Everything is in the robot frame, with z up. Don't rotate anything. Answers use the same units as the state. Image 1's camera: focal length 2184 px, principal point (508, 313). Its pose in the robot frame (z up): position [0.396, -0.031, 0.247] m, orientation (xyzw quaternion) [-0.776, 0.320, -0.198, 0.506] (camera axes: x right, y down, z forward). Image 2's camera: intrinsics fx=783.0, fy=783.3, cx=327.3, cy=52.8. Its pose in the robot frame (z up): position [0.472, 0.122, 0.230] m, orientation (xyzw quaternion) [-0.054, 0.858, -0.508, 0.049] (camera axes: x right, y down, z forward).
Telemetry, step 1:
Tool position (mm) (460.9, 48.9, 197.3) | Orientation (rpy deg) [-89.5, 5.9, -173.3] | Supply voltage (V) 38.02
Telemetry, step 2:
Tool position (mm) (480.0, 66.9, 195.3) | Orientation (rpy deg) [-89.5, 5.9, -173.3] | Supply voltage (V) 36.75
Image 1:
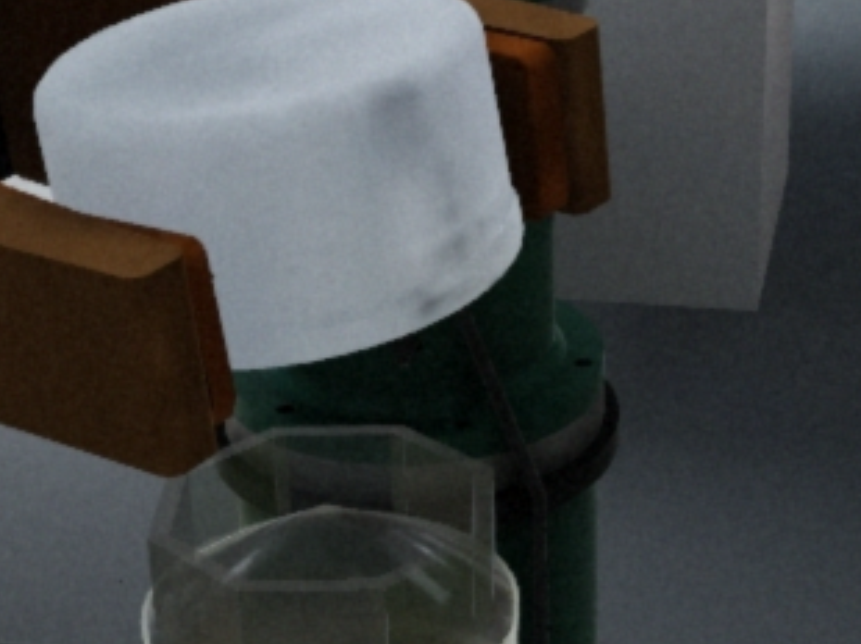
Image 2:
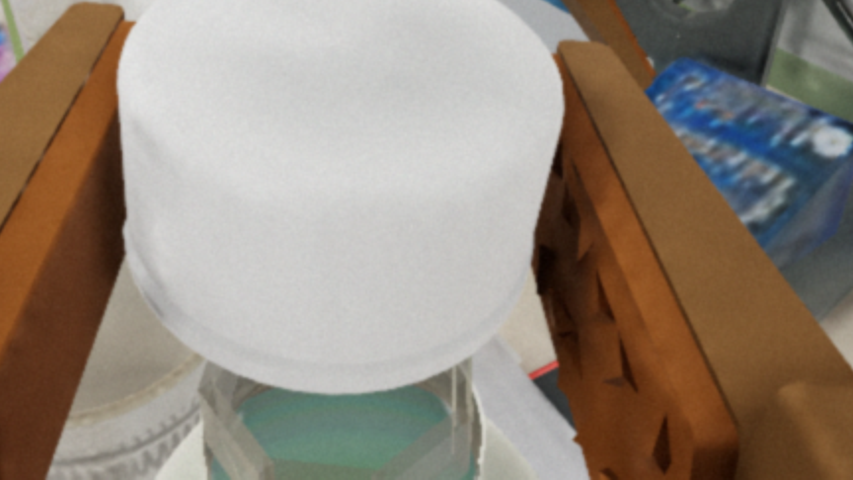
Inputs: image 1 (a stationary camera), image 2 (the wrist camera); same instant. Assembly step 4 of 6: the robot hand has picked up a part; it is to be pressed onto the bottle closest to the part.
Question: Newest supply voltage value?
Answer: 36.75 V
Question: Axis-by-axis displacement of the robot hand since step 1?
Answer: (19.1, 18.0, -2.0)
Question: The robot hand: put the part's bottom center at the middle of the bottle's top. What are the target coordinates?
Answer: (479.7, 65.3, 178.1)
